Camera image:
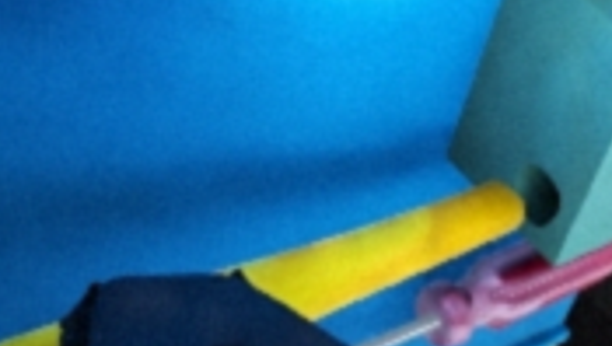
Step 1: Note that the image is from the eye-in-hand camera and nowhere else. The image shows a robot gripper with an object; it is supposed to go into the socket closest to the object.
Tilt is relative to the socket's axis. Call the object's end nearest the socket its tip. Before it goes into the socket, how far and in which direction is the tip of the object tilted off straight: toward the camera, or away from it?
10.7° away from the camera
